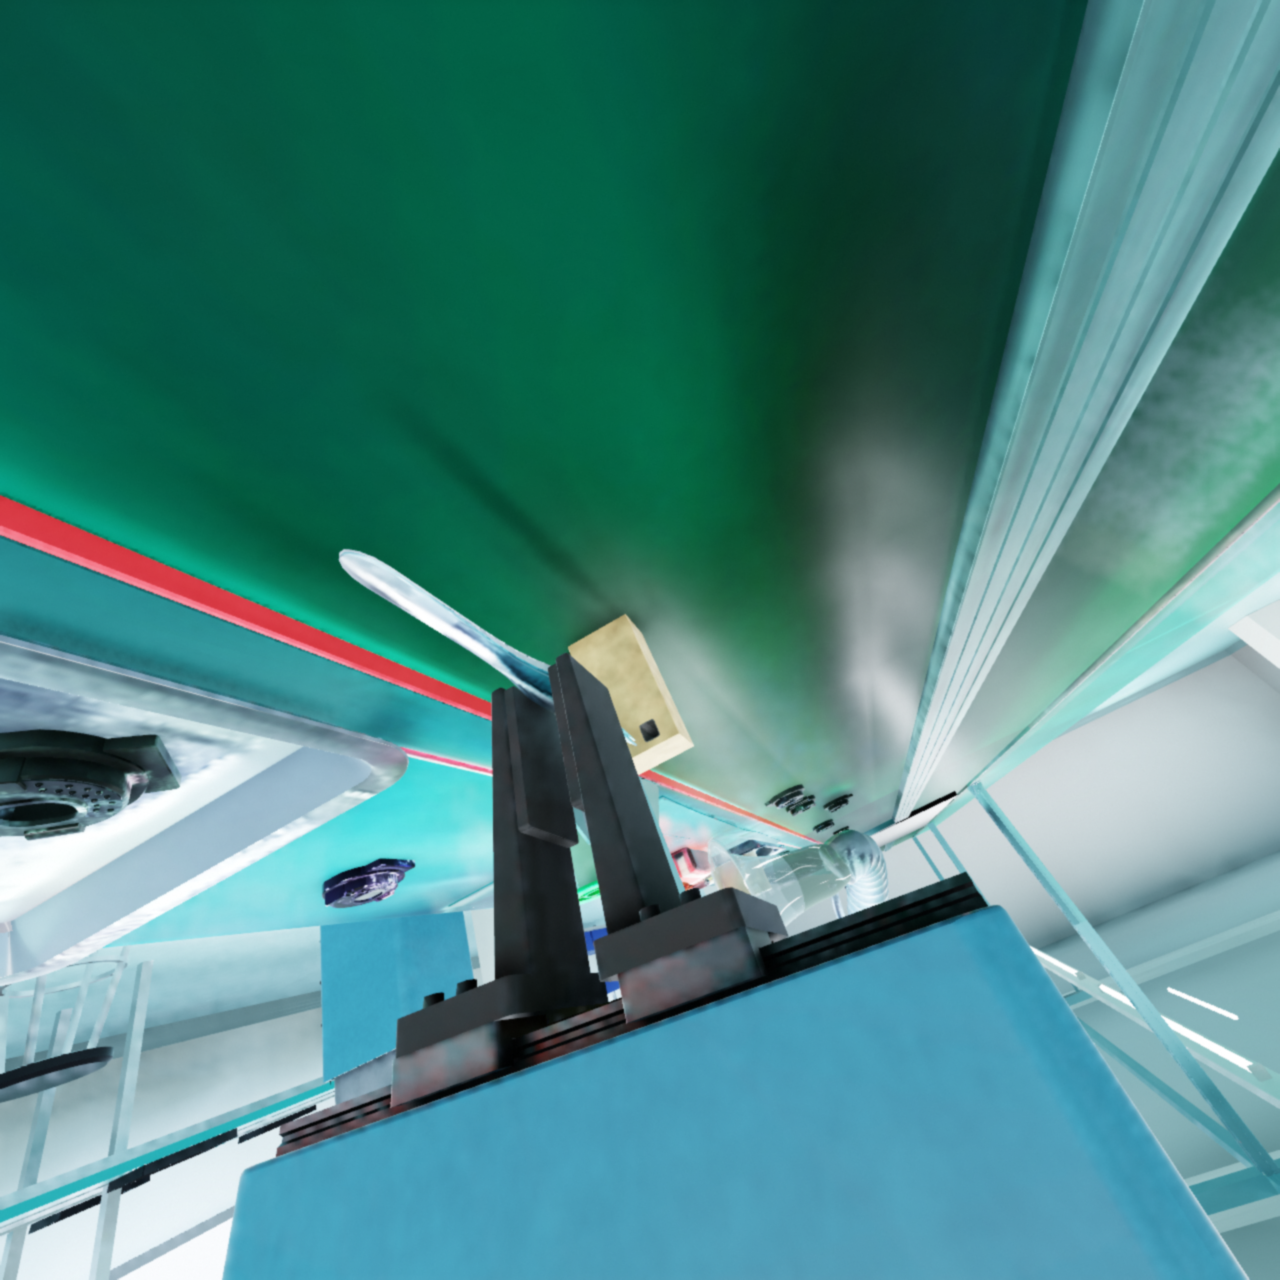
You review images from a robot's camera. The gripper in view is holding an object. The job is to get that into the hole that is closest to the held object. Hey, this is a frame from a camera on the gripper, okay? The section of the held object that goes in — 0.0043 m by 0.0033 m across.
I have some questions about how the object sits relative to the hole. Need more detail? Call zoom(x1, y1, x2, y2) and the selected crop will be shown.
zoom(590, 690, 690, 790)
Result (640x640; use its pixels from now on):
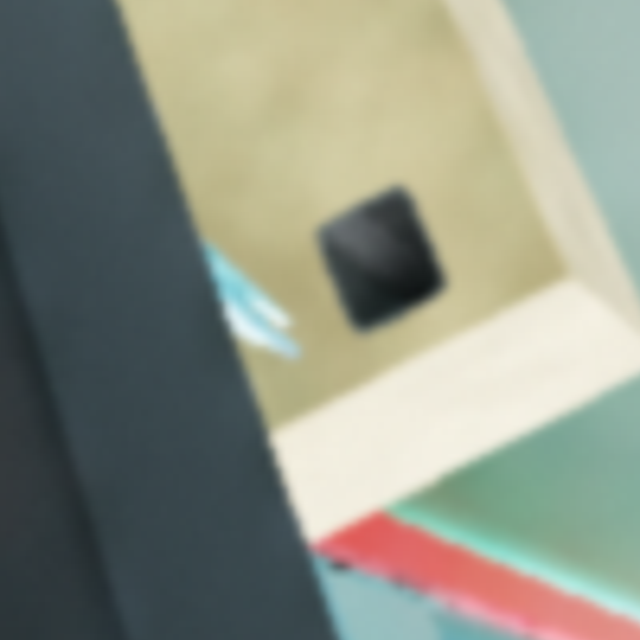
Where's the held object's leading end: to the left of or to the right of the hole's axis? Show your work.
Leading end at (290, 336), hole at (380, 259)
Gap along the axis ≈ 1.7 mm
Pushed straight in, it lands at (300, 342)
Its miss has a component of 80.8 px to the left
Scale that way ≈ 15.37 px/mm
Offset = 80.8 / 15.37 = 5.3 mm
=> left
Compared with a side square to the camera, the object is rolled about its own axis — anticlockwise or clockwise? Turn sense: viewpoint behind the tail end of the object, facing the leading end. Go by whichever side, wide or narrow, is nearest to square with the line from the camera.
clockwise
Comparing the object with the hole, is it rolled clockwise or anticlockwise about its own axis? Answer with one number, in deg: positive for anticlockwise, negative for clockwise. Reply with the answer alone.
-2
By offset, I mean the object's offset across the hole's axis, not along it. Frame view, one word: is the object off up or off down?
down
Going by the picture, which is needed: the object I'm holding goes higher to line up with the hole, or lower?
higher
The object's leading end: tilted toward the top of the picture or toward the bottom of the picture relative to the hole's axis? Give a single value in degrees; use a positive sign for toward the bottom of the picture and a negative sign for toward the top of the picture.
3
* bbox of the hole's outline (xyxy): [317, 187, 445, 333]
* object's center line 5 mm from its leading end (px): (254, 312)
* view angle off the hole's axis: 25°
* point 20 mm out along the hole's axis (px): (258, 168)
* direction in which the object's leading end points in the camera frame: [0.42, 0.44, 0.80]
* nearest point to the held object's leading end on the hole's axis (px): (371, 252)
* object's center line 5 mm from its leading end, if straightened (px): (259, 316)
